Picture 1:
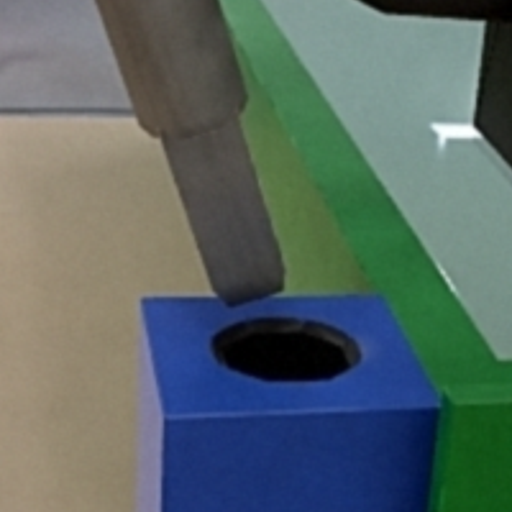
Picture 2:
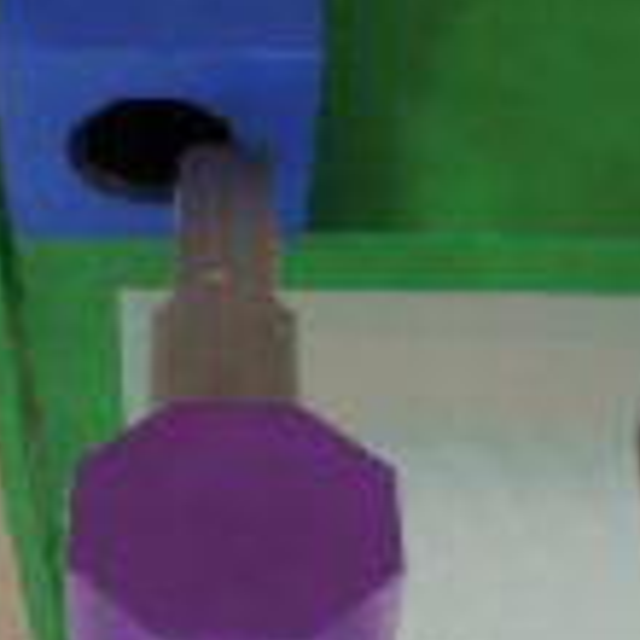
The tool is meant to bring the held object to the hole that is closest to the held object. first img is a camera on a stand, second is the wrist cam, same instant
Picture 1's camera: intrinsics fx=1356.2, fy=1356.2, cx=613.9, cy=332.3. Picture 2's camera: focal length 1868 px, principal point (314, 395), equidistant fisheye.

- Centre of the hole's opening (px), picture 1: (286, 348)
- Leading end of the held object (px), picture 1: (252, 289)
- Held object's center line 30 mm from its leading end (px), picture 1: (166, 28)
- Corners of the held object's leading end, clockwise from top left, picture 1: (217, 286), (278, 267), (289, 293), (225, 313)
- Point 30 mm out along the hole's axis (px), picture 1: (304, 77)
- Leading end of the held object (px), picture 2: (225, 172)
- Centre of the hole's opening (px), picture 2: (155, 152)
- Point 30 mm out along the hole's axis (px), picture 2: (148, 453)
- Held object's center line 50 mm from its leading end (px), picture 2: (222, 610)
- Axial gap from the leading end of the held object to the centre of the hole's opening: 4 mm
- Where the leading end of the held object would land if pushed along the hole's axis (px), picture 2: (226, 133)
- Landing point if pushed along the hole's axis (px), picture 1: (251, 324)
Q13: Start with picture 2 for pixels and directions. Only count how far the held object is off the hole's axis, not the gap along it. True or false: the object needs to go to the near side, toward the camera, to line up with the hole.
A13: False
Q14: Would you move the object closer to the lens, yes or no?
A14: No
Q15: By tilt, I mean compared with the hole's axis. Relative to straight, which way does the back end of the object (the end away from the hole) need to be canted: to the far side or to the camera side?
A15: Far side
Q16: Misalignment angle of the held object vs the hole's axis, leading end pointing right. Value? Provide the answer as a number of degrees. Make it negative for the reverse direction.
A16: 1
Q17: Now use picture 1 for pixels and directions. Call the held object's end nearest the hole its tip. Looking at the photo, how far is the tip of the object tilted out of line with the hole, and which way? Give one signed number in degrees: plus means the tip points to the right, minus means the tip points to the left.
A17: 18°
